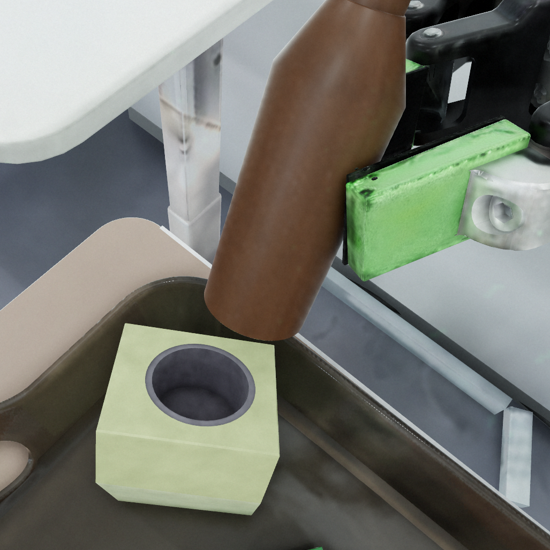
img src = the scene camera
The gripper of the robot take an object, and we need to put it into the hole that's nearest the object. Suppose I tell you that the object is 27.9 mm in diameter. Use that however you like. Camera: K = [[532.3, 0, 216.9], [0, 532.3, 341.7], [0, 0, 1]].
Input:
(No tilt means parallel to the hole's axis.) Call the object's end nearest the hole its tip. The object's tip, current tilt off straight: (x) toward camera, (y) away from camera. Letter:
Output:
x

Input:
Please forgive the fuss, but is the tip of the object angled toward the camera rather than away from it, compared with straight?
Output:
Yes

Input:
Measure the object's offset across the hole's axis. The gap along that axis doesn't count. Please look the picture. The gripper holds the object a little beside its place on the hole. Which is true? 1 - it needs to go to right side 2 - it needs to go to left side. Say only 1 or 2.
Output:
2

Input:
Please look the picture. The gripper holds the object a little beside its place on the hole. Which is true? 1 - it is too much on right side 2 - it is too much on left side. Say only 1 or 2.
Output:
1

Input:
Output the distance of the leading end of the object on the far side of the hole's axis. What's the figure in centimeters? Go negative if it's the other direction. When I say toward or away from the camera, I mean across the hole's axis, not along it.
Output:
-0.3

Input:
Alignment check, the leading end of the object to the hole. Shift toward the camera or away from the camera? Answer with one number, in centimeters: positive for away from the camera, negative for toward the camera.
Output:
0.3

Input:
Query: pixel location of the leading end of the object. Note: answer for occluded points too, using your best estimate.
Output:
(254, 306)

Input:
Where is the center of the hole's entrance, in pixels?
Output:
(200, 382)

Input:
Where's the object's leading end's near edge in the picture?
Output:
(248, 338)

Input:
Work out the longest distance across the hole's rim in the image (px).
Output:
98 px

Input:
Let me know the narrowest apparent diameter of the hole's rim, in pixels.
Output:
71 px

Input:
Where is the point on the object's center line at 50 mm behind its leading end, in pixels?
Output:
(324, 122)

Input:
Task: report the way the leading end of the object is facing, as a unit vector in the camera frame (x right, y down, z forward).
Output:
[-0.25, 0.73, 0.64]

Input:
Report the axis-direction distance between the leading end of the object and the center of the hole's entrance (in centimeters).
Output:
3.7 cm

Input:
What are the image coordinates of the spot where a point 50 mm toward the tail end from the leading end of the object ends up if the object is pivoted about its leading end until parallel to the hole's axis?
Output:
(303, 119)

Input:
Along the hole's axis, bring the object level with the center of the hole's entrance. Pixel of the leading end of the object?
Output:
(230, 395)

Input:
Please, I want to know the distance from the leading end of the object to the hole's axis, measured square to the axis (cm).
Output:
1.1 cm
